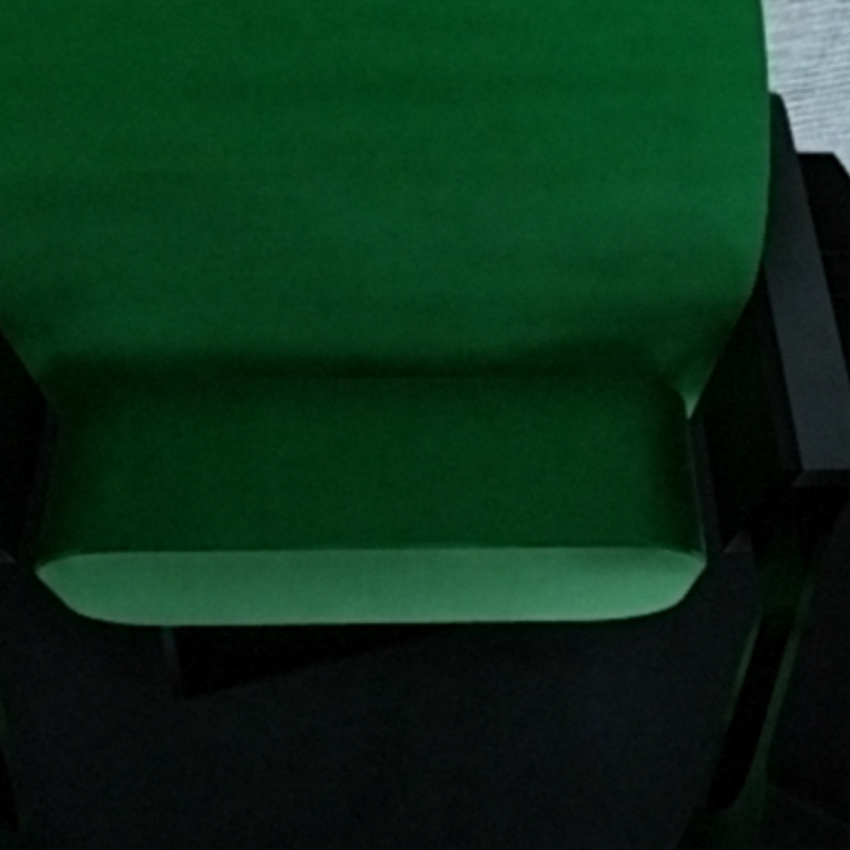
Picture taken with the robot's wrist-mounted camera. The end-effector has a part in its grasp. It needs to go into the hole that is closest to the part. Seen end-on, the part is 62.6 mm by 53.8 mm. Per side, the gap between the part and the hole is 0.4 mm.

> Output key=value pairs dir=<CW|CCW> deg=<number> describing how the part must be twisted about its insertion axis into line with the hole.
dir=CCW deg=13.4
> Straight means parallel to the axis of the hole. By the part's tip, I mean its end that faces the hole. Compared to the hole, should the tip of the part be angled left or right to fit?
Left.
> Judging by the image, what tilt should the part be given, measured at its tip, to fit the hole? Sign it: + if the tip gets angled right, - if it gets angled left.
-2.2°
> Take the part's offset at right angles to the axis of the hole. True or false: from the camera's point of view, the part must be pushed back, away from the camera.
True
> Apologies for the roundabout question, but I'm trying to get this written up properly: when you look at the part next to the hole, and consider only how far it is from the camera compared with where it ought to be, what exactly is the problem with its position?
It's too close to the camera
